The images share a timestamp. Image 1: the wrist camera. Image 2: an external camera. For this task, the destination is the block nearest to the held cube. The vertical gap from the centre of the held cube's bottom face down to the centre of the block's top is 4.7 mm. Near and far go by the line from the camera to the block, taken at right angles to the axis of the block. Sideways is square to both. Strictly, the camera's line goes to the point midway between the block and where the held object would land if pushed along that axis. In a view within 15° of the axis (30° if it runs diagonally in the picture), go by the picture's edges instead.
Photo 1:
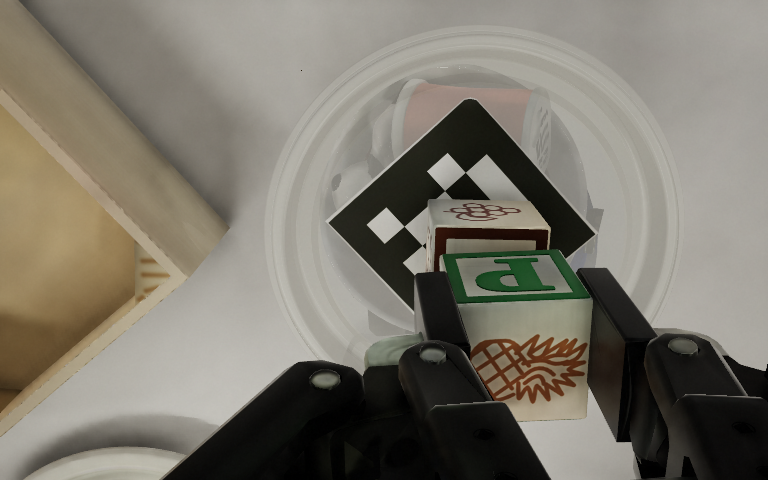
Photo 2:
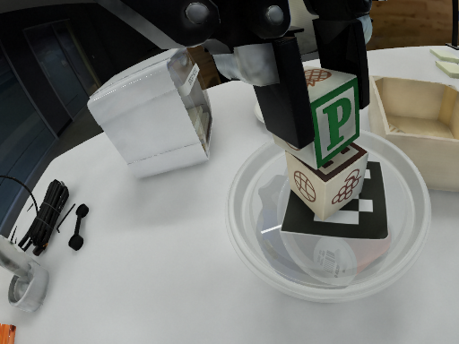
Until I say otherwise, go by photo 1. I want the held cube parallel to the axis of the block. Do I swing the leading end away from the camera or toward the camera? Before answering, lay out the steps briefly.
Leading end at [498, 305]
20 mm back along its center line: [513, 343]
If it were straight, that would be at [510, 338]
The difference has a component of 6.0 px away from the camera
At about 4.1 px/mm, that's 6.0 / 4.1 = 1.5 mm
Its back end leans asin(1.5 / 20) = 4° that way, so its leading end points toward the camera
Answer: Away
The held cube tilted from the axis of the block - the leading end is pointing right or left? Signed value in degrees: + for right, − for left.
0
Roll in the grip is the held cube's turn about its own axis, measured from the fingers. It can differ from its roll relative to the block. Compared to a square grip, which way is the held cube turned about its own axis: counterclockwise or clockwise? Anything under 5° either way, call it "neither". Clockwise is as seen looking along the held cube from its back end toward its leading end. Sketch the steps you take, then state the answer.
Across its leading end, its midline runs from [439, 308] to [557, 303]
Square in the fingers, that would run from [439, 307] to [557, 304]
So it's rolled about 1° counterclockwise
Answer: neither
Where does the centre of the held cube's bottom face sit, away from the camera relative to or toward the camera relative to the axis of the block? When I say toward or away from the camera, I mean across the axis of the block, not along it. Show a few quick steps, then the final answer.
Photo 1: leading end at [498, 305], block at [488, 282]
Photo 2: leading end at [316, 139], block at [326, 150]
Let g be the gap along the axis, d the offset away from photo 1's camera, and s the offset to the right in photo 1
s ≈ 0.3 mm
In photo 1 it looks 6.3 mm out along the axis: 0.35 g + 0.94 d = 6.3
In photo 2 it looks 4.7 mm out along the axis: 0.76 g + 0.26 d - 0.59 s = 4.7
Solving: g = 4.7 mm, d = 4.9 mm
Answer: Away
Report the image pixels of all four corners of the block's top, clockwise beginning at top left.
[432, 224], [552, 226], [543, 337], [428, 335]
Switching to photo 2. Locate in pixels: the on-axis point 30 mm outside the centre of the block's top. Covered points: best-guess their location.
[324, 91]
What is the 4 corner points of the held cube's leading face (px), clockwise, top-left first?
[273, 143], [315, 117], [360, 136], [316, 171]
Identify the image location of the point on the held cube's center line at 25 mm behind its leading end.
[308, 90]
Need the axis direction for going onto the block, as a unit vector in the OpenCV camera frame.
[0.29, 0.70, 0.66]
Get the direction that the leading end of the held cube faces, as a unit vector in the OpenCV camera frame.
[0.34, 0.71, 0.61]
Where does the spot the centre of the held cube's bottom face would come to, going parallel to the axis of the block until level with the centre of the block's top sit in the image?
[317, 147]
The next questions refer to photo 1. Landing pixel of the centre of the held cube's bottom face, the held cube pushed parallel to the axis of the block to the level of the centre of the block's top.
[496, 298]
